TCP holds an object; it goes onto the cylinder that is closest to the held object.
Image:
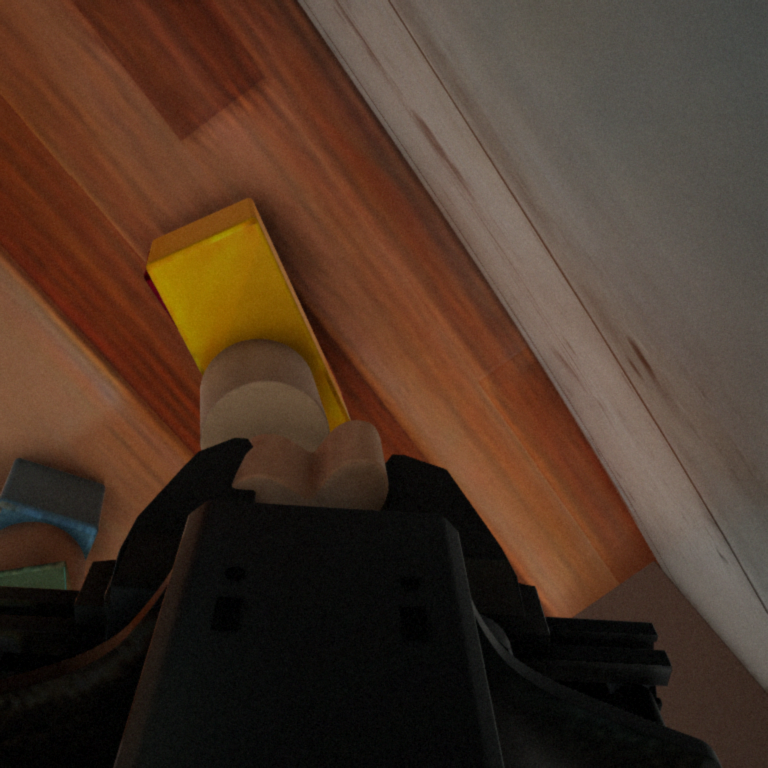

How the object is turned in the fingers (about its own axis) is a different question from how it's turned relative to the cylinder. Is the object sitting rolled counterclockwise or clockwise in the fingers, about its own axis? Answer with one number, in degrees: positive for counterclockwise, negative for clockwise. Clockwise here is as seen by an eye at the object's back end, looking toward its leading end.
14
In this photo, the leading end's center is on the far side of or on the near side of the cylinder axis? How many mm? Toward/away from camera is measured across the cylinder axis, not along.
Near side, 1 mm
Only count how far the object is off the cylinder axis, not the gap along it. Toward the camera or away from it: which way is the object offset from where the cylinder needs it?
Toward
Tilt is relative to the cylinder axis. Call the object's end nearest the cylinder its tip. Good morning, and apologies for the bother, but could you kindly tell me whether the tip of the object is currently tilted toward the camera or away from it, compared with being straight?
Away
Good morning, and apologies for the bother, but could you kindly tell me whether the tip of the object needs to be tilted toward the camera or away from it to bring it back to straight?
Toward
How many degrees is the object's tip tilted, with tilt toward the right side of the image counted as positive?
6°
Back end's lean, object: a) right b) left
b
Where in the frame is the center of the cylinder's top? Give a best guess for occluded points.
x=266, y=441
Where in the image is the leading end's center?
x=320, y=492
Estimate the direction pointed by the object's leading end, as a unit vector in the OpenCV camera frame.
[-0.05, -0.21, 0.98]
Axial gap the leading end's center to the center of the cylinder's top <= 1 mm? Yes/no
No
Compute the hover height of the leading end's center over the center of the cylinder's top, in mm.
31 mm
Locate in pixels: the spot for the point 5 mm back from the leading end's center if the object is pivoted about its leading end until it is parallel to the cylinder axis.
x=323, y=505
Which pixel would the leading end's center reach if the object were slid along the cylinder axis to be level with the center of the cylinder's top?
x=303, y=427
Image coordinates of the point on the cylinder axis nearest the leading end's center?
x=277, y=508
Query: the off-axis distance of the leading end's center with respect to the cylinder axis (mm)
9 mm
